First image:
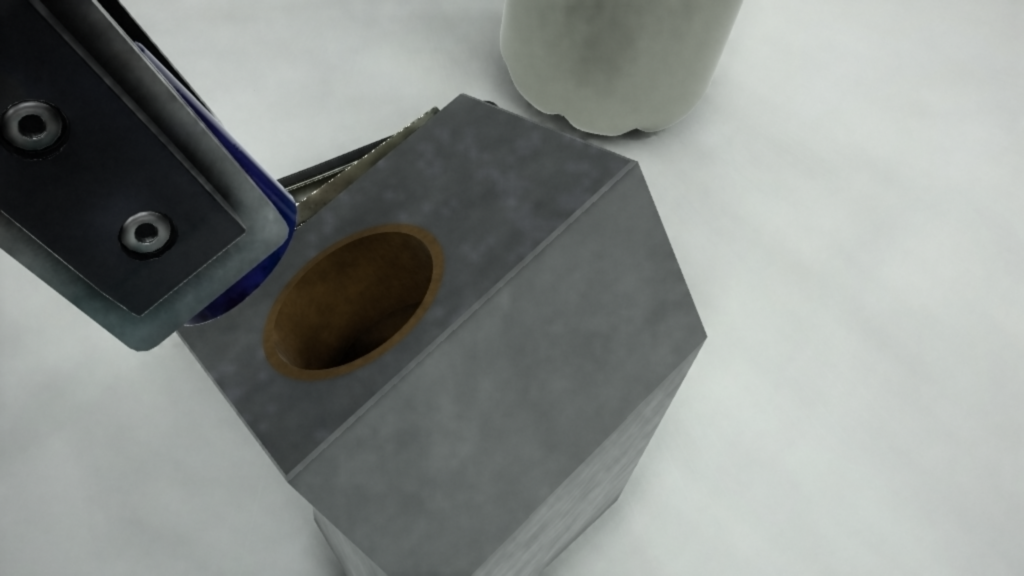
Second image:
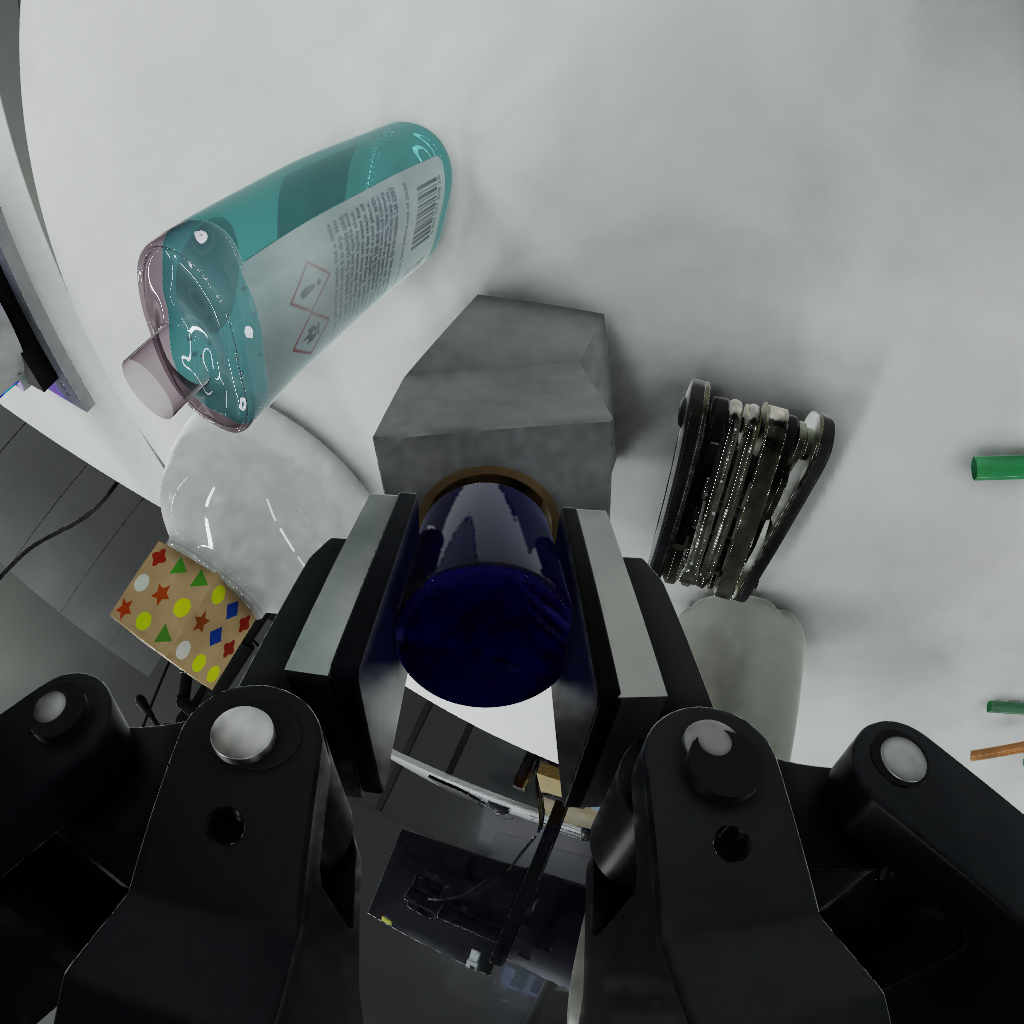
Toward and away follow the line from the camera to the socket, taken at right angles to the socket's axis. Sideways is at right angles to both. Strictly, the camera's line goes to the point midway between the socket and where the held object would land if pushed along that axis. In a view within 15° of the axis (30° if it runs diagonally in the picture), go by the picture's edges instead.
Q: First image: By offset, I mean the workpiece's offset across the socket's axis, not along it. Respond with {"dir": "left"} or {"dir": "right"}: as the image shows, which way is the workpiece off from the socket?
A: {"dir": "left"}
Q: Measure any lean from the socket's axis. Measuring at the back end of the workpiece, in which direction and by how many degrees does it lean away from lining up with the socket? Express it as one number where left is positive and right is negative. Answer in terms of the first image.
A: +8°
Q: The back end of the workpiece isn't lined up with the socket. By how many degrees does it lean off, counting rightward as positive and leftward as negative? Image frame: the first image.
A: -8°
